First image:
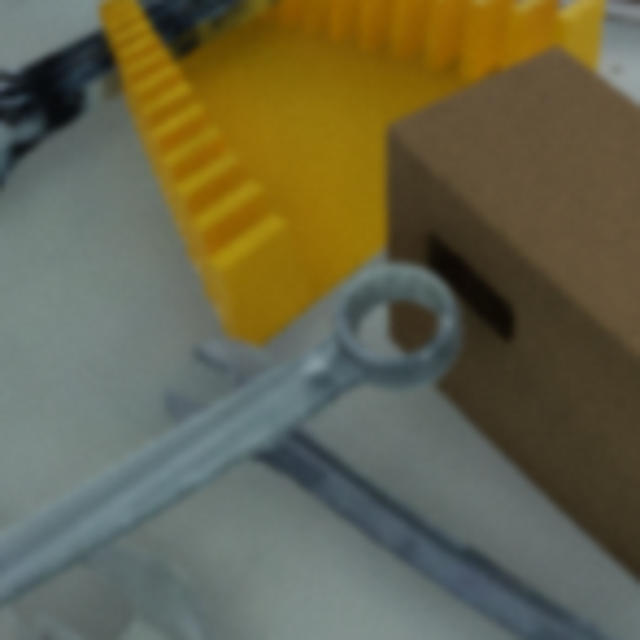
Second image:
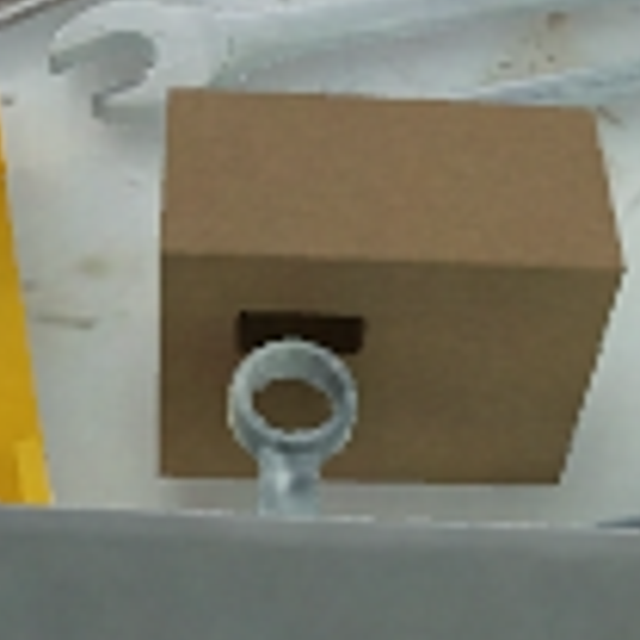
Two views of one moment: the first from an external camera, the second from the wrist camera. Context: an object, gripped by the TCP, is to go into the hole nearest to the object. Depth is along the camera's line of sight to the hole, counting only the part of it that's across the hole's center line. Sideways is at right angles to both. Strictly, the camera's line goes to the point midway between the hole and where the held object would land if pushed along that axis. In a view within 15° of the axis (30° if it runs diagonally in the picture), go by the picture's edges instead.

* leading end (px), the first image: (449, 294)
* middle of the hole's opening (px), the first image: (468, 286)
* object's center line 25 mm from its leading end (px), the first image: (302, 387)
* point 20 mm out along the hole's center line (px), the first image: (355, 354)
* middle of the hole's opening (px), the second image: (299, 333)
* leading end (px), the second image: (294, 350)
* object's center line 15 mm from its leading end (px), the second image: (290, 441)
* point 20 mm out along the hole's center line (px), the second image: (302, 443)
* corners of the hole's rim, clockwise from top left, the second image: (234, 311), (368, 315), (362, 355), (231, 351)
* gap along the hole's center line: 0.31 cm
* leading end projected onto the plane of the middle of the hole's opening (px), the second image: (294, 334)
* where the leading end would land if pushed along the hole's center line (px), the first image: (465, 284)
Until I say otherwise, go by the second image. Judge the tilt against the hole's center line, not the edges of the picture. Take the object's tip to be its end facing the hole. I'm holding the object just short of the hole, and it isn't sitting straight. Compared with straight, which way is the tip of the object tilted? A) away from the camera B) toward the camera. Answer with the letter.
B
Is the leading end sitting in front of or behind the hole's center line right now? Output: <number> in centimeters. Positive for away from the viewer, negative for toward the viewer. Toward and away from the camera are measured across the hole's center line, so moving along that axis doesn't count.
0.01
